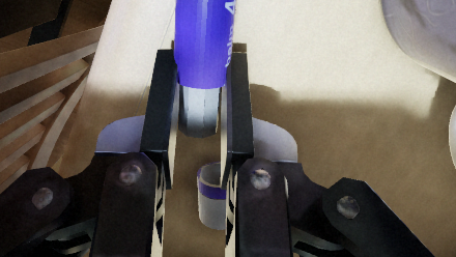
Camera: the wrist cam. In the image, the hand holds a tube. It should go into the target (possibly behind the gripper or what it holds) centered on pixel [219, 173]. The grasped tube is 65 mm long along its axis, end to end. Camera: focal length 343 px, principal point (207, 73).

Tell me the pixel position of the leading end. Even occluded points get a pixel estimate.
(198, 128)
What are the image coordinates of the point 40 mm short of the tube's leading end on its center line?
(205, 10)
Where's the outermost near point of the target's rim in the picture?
(220, 185)
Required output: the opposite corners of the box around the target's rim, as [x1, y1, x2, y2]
[200, 163, 238, 185]
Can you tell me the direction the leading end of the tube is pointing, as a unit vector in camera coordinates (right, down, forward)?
[-0.07, 0.94, 0.34]
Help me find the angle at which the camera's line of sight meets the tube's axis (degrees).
60.9°
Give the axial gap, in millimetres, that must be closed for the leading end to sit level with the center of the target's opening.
27.2 mm
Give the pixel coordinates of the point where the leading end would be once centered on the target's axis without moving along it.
(218, 111)
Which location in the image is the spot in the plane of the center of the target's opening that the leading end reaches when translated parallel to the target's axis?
(200, 195)
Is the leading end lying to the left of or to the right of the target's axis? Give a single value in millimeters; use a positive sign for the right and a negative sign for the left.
-7.4
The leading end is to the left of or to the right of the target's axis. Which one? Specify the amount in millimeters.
Left, 7.4 mm
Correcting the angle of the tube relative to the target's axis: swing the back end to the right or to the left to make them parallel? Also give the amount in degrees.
Left, 5.1°
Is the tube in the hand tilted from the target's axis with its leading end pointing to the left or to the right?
Left
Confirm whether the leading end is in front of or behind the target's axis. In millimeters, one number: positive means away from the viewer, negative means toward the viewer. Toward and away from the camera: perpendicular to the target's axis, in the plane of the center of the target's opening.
-13.5
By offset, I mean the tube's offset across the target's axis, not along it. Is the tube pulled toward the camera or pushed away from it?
pulled
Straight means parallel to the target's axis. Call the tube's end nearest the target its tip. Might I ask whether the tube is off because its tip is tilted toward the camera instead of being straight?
No
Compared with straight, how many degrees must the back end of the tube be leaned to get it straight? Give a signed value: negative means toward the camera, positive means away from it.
+2.4°
